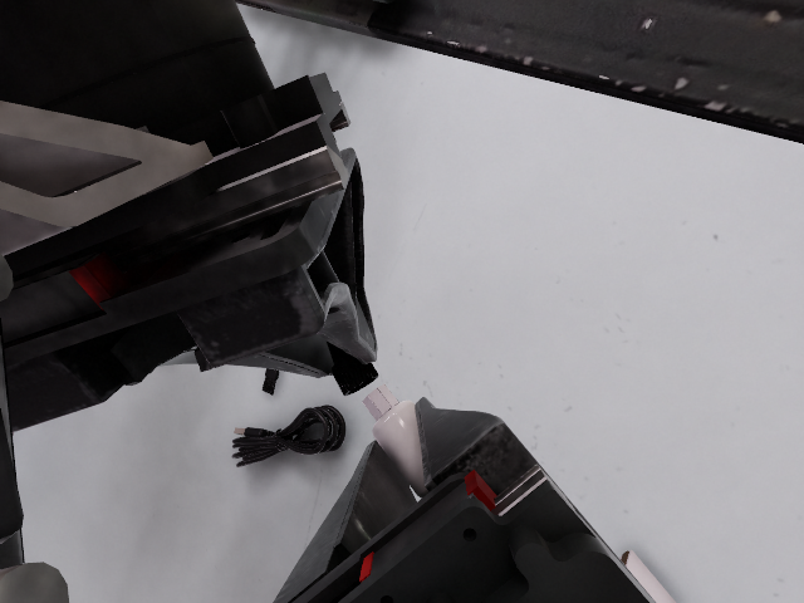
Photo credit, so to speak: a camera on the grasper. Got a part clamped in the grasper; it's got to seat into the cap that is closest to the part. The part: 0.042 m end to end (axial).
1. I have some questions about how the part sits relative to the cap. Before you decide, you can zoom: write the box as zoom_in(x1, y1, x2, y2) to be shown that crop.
zoom_in(310, 350, 460, 500)
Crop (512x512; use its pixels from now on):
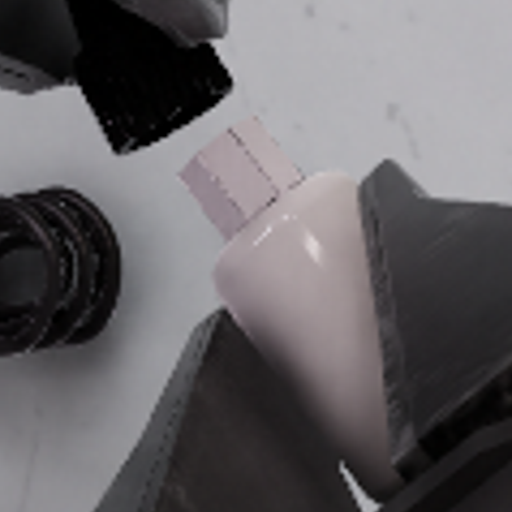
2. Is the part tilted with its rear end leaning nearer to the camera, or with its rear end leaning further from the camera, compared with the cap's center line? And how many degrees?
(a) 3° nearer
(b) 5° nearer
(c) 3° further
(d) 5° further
b
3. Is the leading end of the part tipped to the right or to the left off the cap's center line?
left
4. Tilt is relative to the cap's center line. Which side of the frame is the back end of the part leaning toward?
Right
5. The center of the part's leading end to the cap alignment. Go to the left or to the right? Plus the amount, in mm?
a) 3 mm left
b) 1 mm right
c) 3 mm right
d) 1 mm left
a
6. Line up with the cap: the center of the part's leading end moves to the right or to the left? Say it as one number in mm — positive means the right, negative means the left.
-3
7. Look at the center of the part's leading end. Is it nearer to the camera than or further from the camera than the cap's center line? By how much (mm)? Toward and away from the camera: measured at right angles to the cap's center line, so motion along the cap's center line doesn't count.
Unclear from this view: somewhere between 11 mm nearer and 6 mm further. A closer look or another angle would help.
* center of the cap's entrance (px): [176, 121]
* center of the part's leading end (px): [218, 147]
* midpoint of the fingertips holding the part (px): [385, 329]
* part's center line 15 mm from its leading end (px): [298, 252]
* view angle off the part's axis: 79°
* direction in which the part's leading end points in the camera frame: [-0.62, -0.72, 0.30]
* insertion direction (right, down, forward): [-0.51, -0.83, 0.24]
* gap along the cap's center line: 5 mm
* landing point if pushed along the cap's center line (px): [196, 109]
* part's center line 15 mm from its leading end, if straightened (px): [284, 263]
